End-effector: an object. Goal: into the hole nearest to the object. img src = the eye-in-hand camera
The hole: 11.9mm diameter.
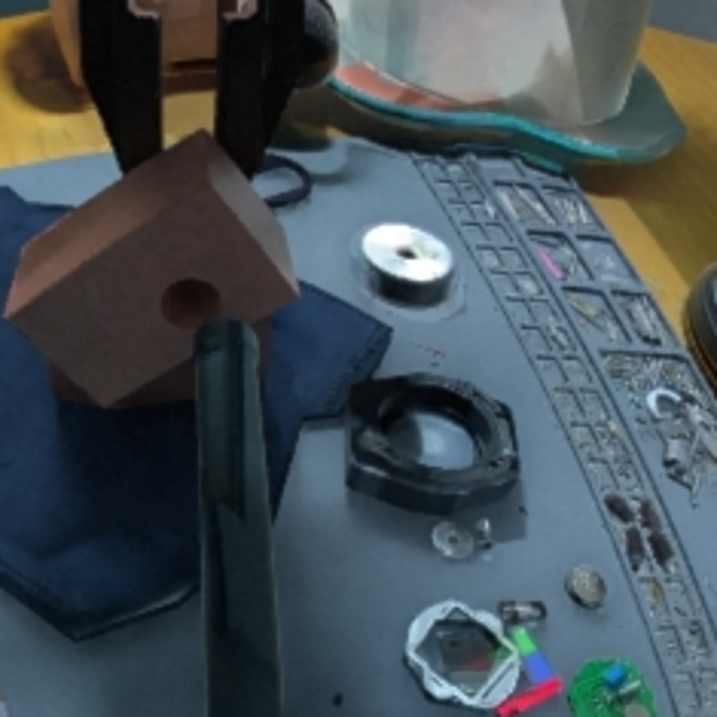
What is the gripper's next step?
Swing the object's back end 7.9° to the near side, pivoting on its leading end. Shift the object 5.4 mm left and 3.2 mm to the far side. Then slide it straight in.
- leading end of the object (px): (224, 338)
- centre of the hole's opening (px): (191, 304)
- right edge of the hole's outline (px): (223, 303)
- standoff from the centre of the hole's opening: 18.4 mm
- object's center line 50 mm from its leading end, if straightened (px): (240, 535)
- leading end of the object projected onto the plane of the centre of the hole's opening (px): (219, 289)
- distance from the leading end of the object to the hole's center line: 6.3 mm
